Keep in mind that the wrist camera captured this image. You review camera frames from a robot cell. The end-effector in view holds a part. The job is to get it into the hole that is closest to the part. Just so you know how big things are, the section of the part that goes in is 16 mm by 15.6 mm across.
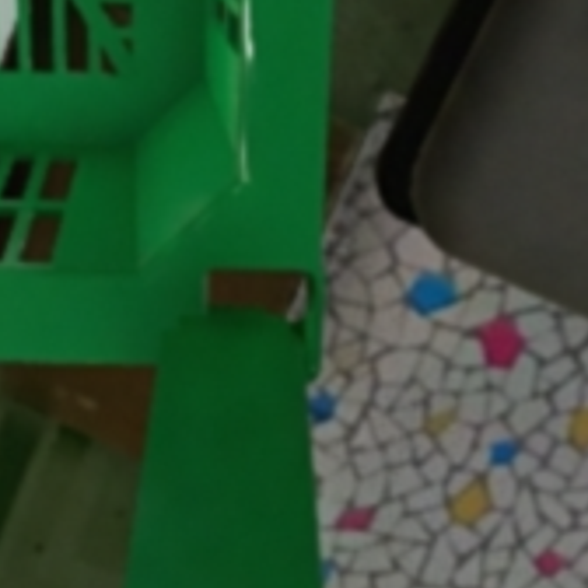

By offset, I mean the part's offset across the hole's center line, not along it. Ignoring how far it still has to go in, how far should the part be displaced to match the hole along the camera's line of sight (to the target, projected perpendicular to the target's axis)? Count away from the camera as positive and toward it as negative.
-4.5 mm

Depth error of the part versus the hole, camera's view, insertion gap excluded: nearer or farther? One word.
farther

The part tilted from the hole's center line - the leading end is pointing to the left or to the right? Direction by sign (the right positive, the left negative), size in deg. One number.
0

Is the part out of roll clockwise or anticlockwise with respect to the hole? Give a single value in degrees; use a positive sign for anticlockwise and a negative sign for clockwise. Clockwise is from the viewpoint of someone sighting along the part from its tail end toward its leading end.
1

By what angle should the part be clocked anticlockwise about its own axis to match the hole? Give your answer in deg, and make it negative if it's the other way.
-1
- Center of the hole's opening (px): [258, 323]
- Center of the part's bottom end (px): [234, 366]
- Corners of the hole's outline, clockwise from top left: [203, 267], [315, 271], [311, 376], [202, 373]
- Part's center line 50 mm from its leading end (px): [229, 521]
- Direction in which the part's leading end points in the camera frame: [-0.01, -0.44, 0.90]
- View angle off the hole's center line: 18°
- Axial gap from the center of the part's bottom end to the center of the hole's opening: 6.1 mm
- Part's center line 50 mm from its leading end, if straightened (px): [228, 514]
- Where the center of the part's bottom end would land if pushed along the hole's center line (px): [235, 351]
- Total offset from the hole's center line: 5.6 mm
